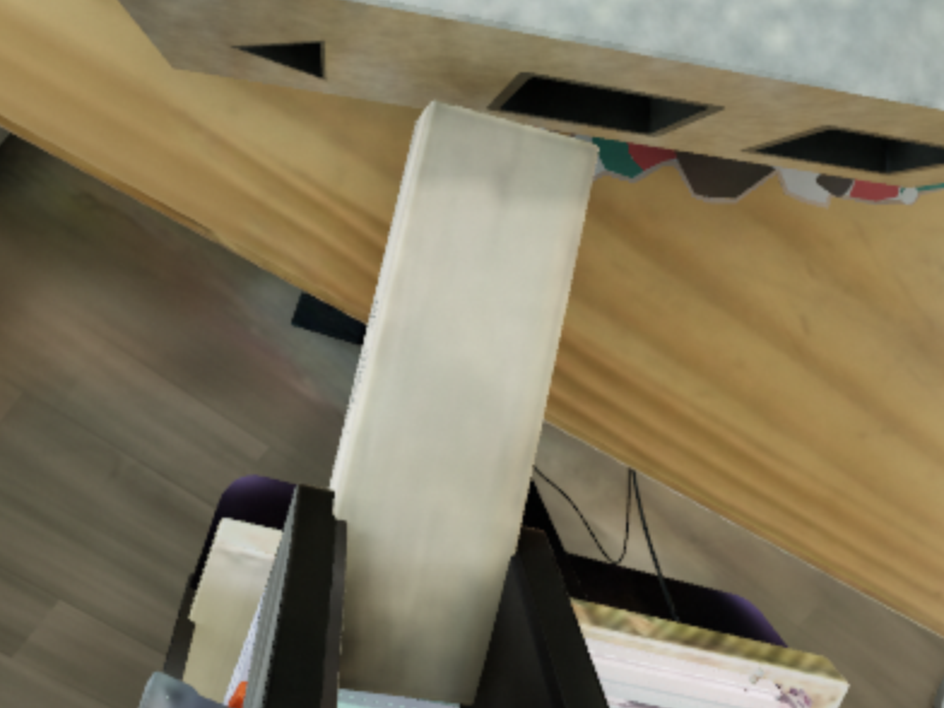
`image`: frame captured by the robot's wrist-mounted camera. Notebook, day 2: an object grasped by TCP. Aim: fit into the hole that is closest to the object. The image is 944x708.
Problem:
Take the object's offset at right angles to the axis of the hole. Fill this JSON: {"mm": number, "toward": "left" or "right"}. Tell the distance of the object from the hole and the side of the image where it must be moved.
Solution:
{"mm": 13.4, "toward": "right"}
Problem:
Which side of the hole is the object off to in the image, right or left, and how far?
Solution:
Left, 13.4 mm
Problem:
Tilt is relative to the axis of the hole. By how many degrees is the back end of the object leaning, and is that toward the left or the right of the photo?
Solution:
7°, toward the left.
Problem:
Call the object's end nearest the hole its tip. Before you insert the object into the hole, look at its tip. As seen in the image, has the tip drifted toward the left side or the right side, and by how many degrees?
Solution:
The right side, 7 degrees
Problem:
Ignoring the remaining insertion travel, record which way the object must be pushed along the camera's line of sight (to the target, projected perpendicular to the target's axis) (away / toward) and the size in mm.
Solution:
Away, 5.5 mm
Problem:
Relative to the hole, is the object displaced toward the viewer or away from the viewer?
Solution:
Toward the viewer
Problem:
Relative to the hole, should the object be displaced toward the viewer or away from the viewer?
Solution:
Away from the viewer
